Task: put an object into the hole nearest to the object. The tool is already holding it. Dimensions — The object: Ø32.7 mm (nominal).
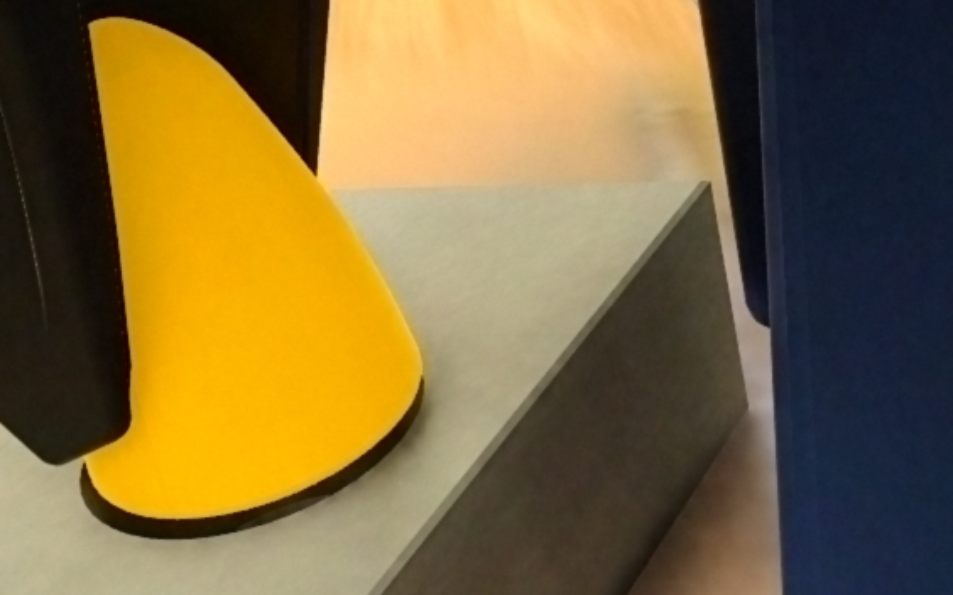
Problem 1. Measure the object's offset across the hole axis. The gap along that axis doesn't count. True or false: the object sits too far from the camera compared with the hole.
False
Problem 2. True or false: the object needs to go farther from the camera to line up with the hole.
True
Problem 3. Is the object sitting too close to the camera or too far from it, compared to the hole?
Too close
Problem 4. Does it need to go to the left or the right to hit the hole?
left
